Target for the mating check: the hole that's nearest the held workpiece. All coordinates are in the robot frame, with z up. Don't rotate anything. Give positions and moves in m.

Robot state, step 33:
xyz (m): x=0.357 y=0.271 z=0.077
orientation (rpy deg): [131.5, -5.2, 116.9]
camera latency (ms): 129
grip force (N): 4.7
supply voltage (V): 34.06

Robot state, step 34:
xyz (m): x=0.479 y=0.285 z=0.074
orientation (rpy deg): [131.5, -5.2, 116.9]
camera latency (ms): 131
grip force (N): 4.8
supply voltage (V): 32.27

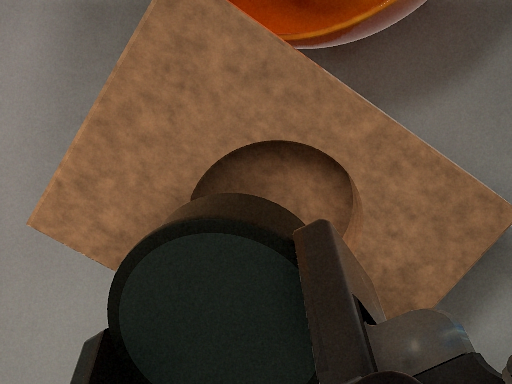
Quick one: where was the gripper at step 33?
x=0.357 y=0.271 z=0.077

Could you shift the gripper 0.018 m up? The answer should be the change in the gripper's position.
x=0.000 y=0.000 z=0.018
